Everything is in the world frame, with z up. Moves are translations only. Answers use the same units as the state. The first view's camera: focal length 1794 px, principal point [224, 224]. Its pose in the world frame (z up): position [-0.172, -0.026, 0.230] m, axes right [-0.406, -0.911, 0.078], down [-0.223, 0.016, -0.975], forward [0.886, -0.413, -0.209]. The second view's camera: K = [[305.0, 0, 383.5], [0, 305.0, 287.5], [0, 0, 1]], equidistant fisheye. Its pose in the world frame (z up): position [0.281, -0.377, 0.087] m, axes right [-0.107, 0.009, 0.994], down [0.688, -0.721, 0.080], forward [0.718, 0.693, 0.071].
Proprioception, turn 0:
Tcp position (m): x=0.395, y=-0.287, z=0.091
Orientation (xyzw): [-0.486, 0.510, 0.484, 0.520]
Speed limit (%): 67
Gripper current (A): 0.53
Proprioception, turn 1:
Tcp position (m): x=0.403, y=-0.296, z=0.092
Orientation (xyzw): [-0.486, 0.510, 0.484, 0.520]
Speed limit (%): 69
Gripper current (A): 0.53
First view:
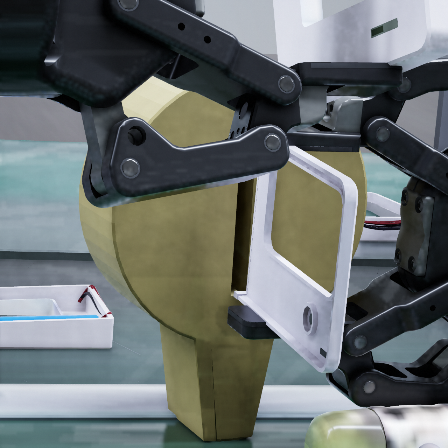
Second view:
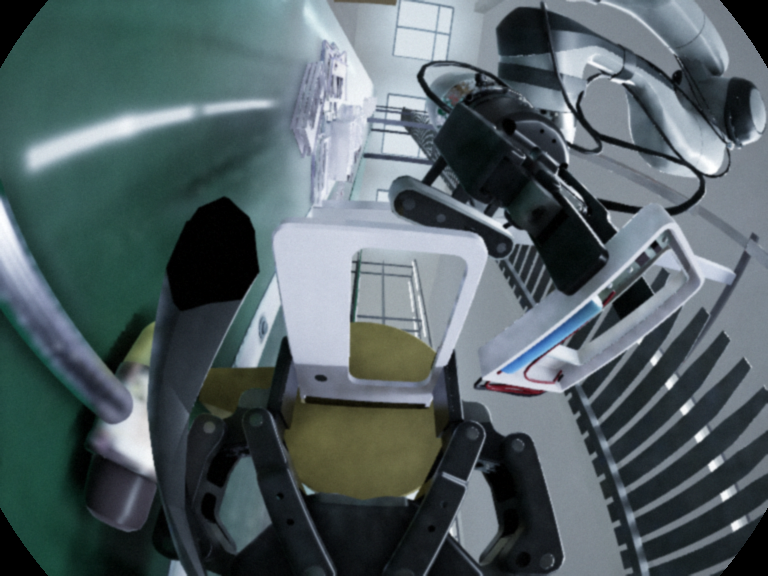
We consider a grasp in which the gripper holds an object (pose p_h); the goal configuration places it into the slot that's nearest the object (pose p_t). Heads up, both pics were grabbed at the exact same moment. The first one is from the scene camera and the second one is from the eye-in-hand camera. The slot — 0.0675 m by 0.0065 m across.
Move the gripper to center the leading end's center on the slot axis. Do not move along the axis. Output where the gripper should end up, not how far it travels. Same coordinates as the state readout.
x=0.403, y=-0.296, z=0.092
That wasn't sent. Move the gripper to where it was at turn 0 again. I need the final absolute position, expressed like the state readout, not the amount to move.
x=0.395, y=-0.287, z=0.091
